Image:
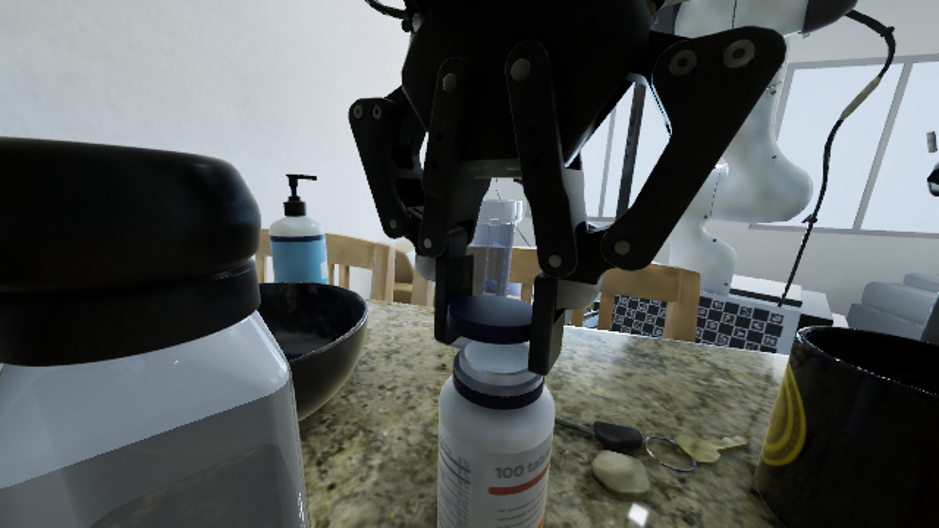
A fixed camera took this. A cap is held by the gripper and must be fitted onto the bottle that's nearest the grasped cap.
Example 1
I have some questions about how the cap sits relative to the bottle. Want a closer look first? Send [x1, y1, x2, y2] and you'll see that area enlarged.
[390, 240, 580, 430]
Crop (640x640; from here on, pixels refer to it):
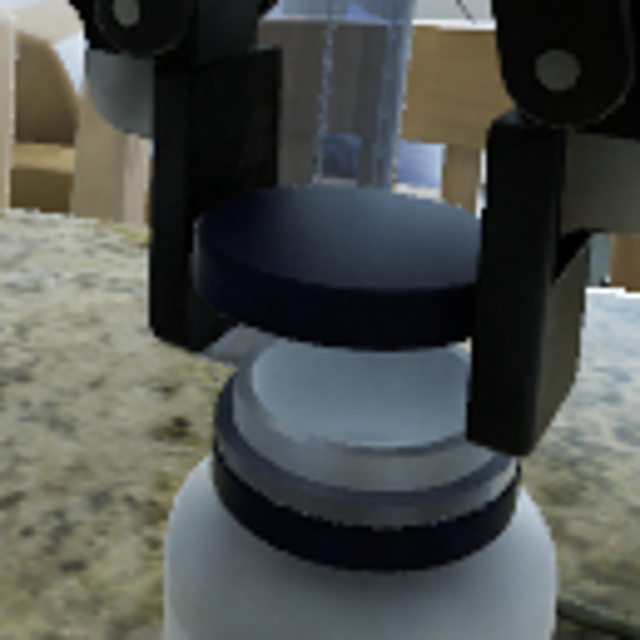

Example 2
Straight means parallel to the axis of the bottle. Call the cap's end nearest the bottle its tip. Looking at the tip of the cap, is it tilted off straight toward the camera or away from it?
Toward

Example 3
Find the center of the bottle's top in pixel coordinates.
[367, 380]

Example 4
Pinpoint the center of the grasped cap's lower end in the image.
[350, 281]

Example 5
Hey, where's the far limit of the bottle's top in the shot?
[370, 320]

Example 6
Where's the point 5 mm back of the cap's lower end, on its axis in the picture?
[353, 242]

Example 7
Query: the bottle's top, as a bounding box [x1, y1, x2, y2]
[234, 320, 504, 458]

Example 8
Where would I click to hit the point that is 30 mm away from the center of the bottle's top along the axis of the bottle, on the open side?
[381, 148]

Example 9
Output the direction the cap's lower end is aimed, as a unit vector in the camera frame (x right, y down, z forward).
[-0.06, 0.98, 0.19]

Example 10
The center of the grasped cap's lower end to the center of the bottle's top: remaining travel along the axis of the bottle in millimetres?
13.0 mm

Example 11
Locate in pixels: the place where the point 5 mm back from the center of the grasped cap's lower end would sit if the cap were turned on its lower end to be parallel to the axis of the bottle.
[353, 242]

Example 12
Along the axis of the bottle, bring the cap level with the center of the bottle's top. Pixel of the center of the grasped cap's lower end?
[345, 377]
